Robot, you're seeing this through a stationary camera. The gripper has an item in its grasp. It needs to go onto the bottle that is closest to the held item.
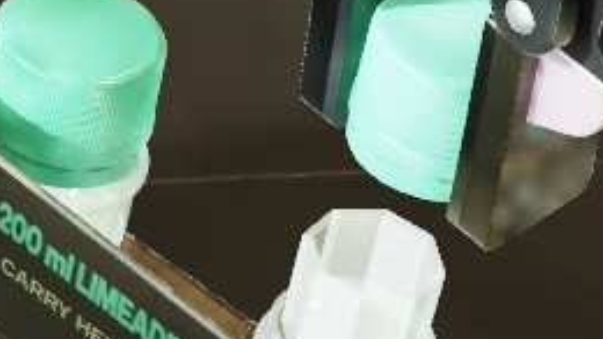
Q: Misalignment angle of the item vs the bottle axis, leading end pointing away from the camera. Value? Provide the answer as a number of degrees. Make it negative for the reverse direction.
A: -1
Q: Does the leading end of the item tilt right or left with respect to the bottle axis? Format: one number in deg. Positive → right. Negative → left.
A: 1
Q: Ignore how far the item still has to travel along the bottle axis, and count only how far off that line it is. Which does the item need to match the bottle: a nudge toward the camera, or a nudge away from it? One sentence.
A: It needs a nudge toward the camera.
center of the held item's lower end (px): (434, 145)
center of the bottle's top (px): (374, 254)
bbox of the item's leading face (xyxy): [346, 90, 521, 203]
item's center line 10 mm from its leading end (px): (448, 88)
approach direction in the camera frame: [-0.24, 0.76, 0.60]
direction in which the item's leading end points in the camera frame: [-0.23, 0.77, 0.59]
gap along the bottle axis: 15.6 mm
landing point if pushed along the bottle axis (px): (410, 230)
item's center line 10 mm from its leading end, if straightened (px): (449, 89)
